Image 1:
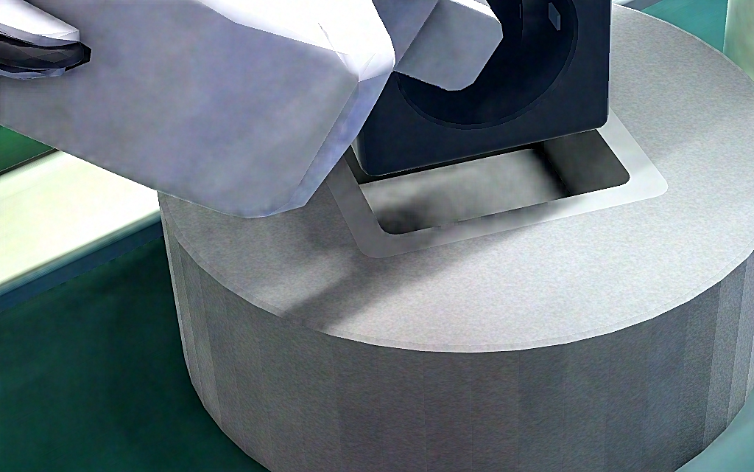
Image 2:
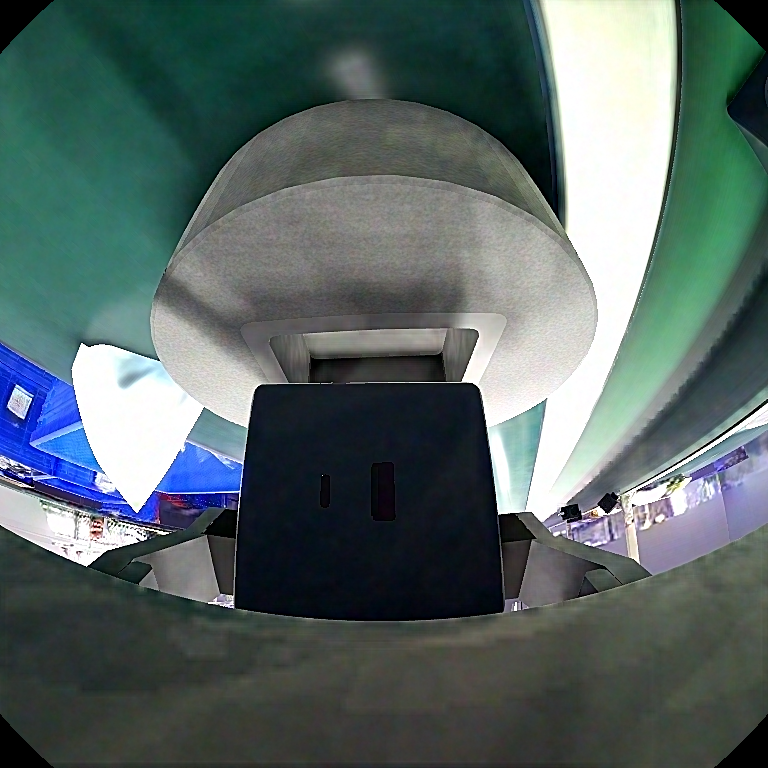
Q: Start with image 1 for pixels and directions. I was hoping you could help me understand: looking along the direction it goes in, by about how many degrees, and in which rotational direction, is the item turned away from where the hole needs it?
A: 2° clockwise
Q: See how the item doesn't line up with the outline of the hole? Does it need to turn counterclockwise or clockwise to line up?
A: counterclockwise
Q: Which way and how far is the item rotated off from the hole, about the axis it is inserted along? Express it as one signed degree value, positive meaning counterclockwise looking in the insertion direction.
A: -2°
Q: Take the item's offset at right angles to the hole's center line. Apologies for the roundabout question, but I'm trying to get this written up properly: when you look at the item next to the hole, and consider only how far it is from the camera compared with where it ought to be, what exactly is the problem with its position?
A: It's too close to the camera
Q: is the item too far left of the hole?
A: yes
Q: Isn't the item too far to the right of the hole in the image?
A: No
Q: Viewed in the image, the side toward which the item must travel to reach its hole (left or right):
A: Right
